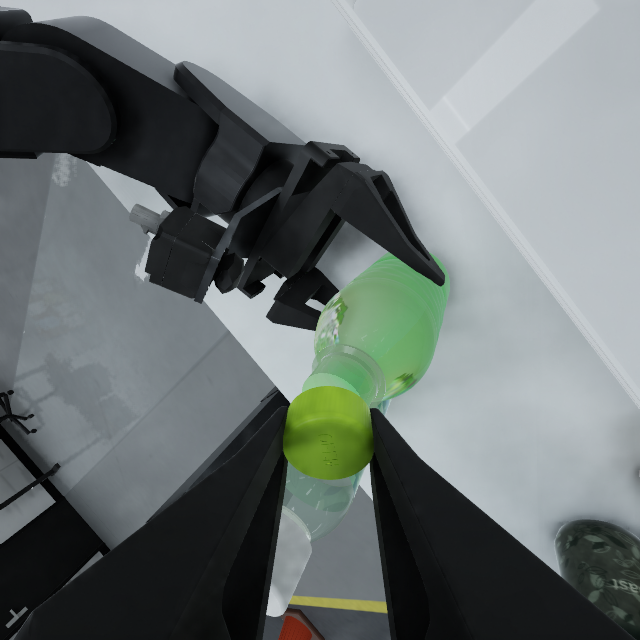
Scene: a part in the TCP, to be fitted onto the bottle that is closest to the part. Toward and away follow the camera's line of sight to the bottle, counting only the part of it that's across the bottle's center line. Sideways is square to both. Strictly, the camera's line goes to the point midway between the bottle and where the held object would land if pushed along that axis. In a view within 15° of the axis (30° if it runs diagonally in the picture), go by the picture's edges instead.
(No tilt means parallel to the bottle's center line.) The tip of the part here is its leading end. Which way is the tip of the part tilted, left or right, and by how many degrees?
Left, 21 degrees
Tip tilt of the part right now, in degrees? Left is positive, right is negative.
+21°
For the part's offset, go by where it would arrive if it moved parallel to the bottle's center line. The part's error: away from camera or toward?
Away from the camera.
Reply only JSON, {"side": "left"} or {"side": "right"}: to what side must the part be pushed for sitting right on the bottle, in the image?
{"side": "left"}
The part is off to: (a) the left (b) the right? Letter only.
b
